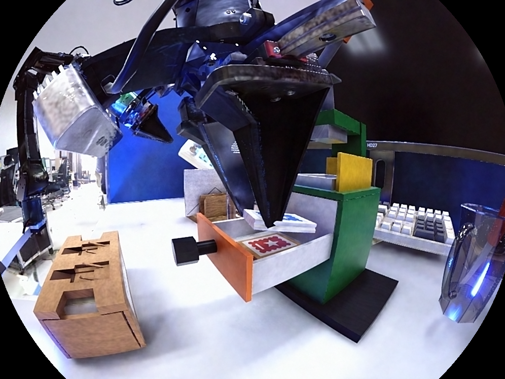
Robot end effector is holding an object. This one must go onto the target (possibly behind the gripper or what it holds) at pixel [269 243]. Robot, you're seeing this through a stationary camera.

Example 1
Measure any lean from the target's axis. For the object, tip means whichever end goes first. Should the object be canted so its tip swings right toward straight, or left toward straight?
Right
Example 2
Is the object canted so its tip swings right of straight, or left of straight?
Left
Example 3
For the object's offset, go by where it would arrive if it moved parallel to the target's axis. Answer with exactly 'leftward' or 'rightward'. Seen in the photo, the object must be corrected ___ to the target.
leftward
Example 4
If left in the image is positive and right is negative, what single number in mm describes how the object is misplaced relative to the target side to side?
-4 mm
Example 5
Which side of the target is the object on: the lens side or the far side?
the lens side
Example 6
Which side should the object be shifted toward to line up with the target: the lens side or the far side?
the far side
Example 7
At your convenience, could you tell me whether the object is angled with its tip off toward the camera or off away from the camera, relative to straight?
Toward
